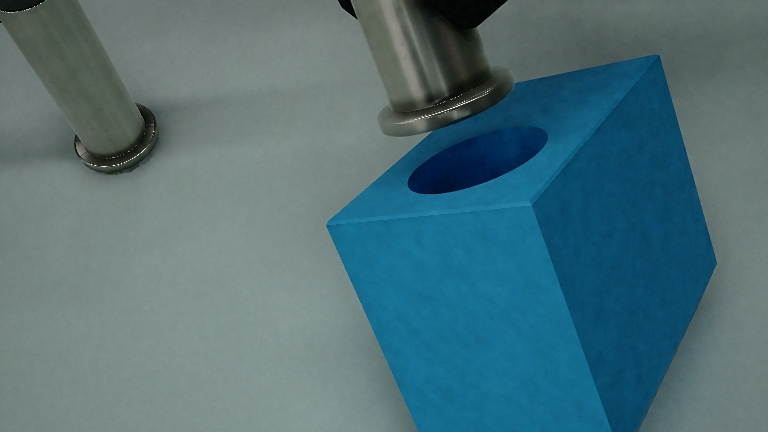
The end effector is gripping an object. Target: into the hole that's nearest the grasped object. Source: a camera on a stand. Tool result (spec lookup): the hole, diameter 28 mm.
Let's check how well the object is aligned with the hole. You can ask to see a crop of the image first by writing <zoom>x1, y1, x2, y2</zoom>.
<zoom>320, 0, 610, 290</zoom>
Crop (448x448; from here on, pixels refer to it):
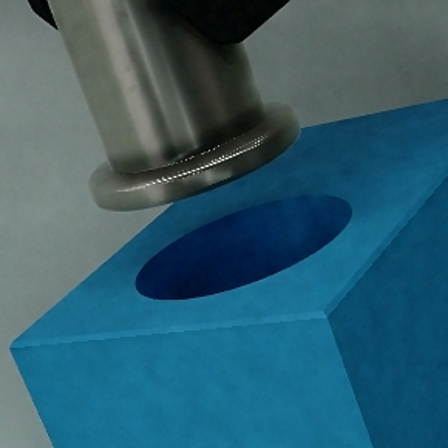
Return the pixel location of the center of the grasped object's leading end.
(197, 167)
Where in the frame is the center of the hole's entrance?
(241, 245)
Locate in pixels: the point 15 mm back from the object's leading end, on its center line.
(155, 48)
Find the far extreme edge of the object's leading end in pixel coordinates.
(189, 145)
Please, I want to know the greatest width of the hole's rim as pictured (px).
230 px
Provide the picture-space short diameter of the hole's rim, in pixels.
72 px
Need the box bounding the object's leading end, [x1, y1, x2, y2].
[95, 124, 302, 214]
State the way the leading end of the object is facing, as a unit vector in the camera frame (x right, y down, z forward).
[0.35, 0.88, 0.32]
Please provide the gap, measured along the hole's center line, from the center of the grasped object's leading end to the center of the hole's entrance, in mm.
11.3 mm
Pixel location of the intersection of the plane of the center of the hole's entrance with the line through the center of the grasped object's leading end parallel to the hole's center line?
(229, 252)
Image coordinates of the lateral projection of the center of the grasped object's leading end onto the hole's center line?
(210, 161)
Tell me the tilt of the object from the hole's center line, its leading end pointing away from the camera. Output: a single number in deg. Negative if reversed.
-1
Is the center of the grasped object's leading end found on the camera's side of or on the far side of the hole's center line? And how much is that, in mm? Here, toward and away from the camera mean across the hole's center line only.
Camera's side, 0.8 mm
